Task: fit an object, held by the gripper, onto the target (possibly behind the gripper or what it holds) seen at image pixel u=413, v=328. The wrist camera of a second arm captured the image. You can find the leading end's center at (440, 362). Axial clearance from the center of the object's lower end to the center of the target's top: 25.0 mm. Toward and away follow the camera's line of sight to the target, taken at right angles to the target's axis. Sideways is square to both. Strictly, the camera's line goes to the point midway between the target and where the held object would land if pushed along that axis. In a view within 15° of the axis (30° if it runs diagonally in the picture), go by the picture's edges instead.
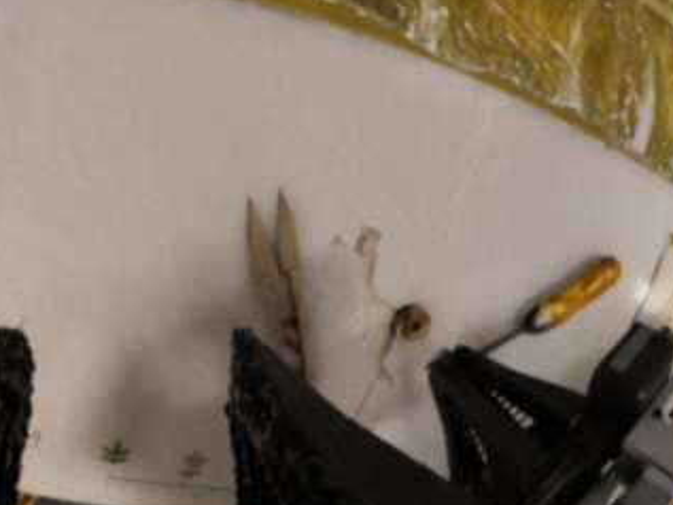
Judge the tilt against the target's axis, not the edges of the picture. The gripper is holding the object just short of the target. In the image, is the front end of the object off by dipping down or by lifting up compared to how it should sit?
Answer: down
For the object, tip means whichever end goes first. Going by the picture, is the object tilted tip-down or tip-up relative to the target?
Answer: tip-down
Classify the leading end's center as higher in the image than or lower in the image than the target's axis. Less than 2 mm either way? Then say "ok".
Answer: ok
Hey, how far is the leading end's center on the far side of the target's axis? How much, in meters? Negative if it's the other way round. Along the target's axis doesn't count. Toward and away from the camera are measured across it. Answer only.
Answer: 0.0090
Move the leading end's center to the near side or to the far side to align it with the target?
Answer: near side
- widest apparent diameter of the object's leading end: 32 px
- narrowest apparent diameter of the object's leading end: 18 px
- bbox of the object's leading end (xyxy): [428, 347, 450, 376]
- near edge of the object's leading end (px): (433, 354)
